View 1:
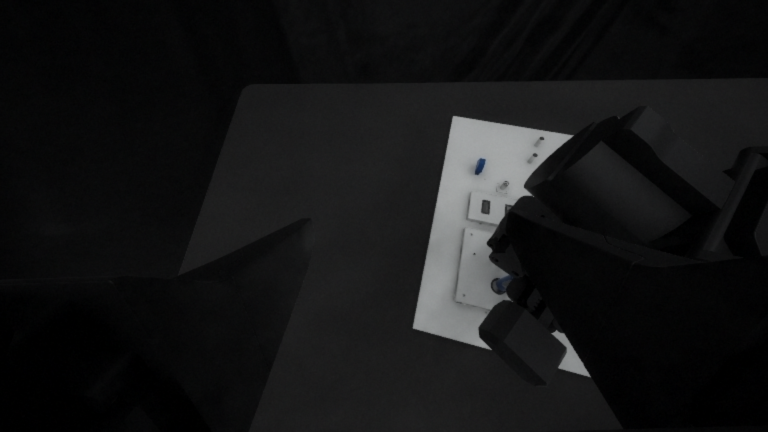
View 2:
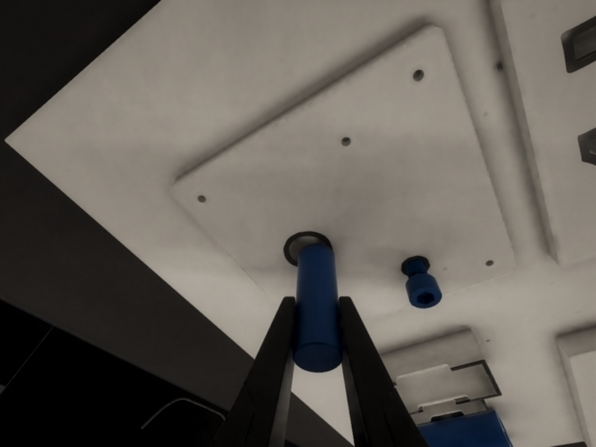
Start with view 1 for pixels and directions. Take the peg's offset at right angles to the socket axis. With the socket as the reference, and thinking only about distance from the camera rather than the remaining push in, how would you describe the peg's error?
Further from the camera than the target
